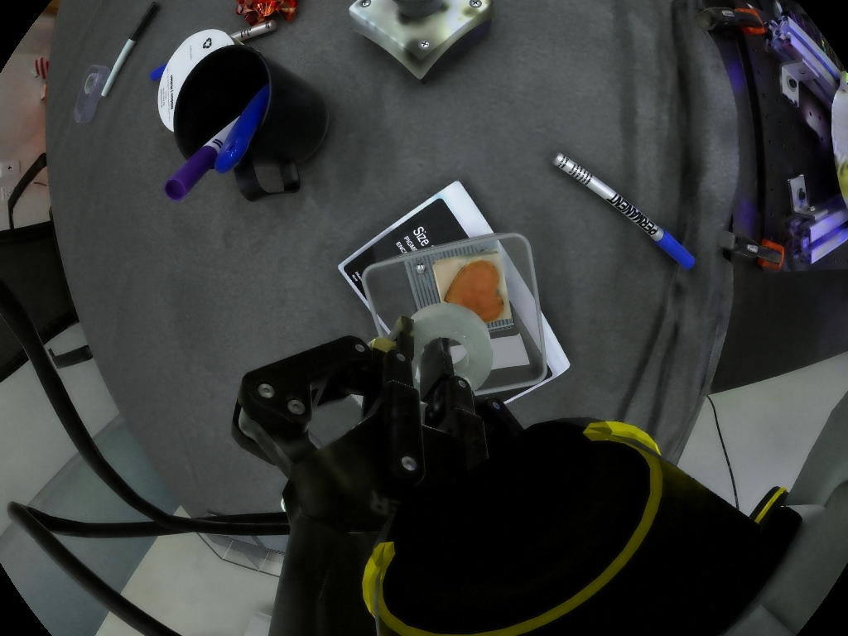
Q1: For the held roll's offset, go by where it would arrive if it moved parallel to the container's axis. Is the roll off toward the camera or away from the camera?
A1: away from the camera
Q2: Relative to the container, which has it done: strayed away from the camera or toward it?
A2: away
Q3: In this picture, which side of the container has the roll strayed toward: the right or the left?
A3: It has strayed toward the left.
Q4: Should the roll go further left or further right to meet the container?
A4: right
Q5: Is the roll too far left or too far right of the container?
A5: left
